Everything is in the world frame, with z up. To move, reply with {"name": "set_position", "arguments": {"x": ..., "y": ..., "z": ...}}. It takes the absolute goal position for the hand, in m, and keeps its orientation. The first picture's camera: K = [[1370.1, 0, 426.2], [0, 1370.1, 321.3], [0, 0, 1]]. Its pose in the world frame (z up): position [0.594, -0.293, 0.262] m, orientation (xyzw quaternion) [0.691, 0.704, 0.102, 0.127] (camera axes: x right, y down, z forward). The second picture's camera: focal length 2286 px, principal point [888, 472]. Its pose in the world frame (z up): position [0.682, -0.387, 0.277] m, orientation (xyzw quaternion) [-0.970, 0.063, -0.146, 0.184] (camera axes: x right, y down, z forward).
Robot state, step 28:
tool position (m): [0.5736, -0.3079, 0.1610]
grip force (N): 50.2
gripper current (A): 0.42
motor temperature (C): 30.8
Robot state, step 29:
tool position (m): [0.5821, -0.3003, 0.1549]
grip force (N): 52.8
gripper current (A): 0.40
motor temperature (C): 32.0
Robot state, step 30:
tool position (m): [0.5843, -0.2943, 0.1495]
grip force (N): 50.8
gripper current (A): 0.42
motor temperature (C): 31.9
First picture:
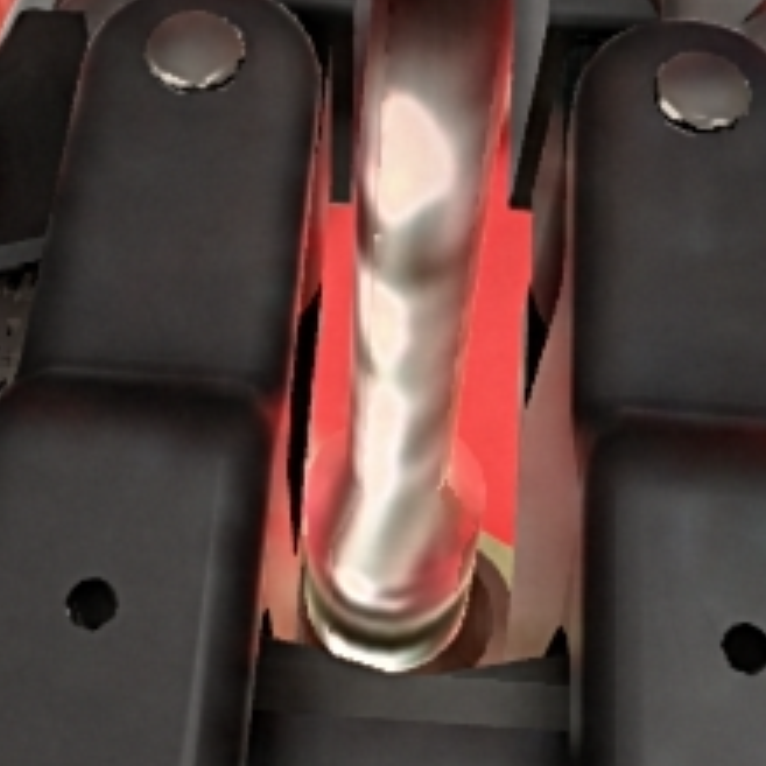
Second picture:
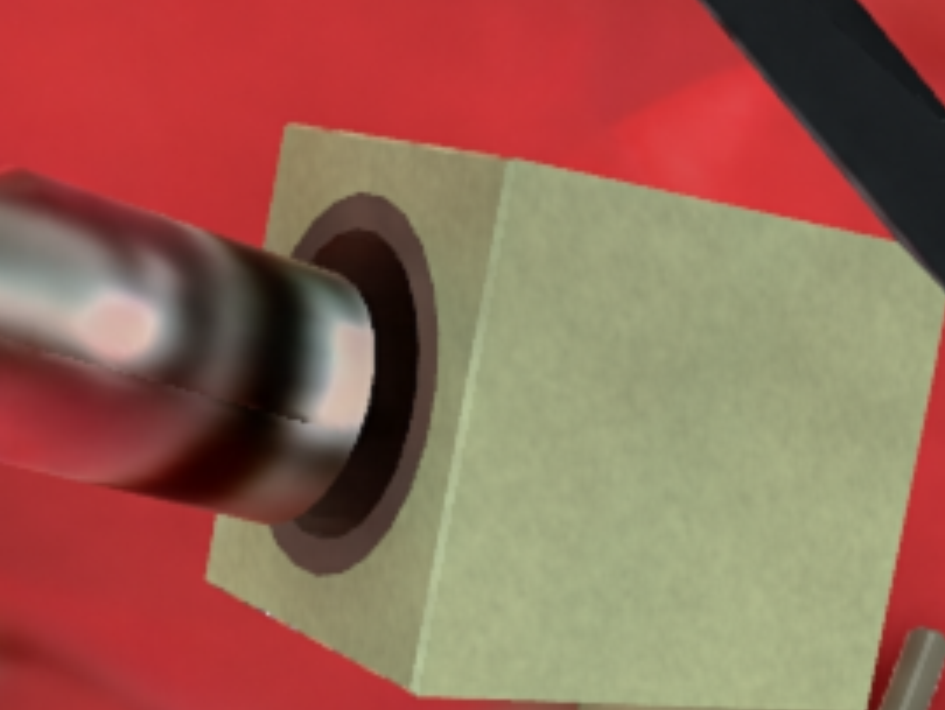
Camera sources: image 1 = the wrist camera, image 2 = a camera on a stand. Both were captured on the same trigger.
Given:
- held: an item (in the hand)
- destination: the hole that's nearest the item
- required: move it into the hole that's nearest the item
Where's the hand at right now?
[0.5843, -0.2943, 0.1495]
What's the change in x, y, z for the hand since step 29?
[0.0022, 0.0060, -0.0054]
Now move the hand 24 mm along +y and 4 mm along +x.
{"name": "set_position", "arguments": {"x": 0.5883, "y": -0.2703, "z": 0.1495}}
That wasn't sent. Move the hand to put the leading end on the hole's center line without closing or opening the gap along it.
{"name": "set_position", "arguments": {"x": 0.5845, "y": -0.2927, "z": 0.1500}}
